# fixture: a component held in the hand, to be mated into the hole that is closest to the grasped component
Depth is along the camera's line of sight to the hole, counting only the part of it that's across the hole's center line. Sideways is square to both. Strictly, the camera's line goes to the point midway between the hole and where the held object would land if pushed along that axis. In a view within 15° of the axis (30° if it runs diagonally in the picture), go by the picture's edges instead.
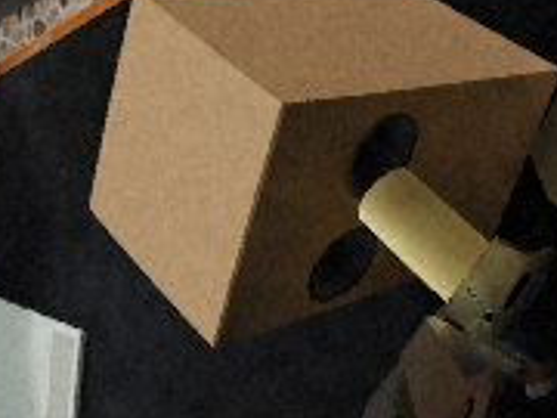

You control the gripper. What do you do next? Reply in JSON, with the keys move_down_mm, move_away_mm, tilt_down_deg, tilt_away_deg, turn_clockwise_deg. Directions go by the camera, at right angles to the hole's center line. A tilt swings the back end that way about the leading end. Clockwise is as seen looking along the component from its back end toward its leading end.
{"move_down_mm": -5.9, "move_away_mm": 0.7, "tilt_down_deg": -6, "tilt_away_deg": -4, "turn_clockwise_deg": 0}
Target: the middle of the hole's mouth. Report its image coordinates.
(381, 156)
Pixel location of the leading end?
(385, 194)
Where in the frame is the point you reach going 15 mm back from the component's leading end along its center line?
(436, 242)
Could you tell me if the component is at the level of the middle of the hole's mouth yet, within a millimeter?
no
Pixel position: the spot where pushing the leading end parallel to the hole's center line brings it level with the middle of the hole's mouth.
(363, 178)
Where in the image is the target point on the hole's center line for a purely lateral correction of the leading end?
(404, 172)
